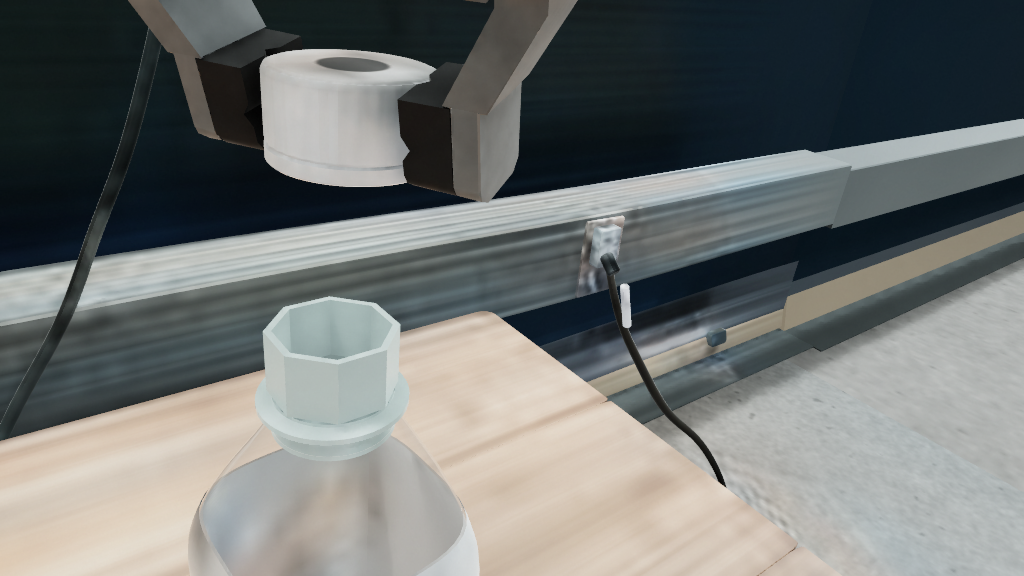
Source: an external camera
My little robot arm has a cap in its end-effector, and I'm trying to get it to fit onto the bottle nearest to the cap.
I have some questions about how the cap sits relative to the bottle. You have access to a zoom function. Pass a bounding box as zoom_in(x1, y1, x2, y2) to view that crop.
zoom_in(50, 0, 510, 460)
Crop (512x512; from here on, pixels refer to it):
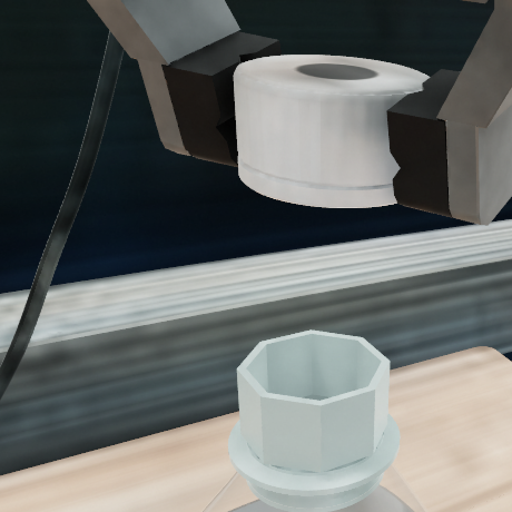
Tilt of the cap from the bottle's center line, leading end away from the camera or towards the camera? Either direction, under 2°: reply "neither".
neither
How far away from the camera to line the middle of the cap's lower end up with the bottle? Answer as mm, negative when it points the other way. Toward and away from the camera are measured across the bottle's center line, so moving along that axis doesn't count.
-8.1
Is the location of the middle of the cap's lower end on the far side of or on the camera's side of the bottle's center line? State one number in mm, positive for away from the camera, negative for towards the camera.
8.1
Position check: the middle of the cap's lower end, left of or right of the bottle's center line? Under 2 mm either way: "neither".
Right
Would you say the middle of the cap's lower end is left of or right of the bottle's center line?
Right
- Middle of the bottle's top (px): x=315, y=364
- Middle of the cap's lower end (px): x=337, y=177
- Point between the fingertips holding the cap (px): x=342, y=179
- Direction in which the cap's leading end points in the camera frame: [-0.10, 0.89, 0.45]
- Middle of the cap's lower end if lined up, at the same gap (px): x=313, y=191
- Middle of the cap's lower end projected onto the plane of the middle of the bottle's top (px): x=337, y=341
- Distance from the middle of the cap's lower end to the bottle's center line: 9.0 mm
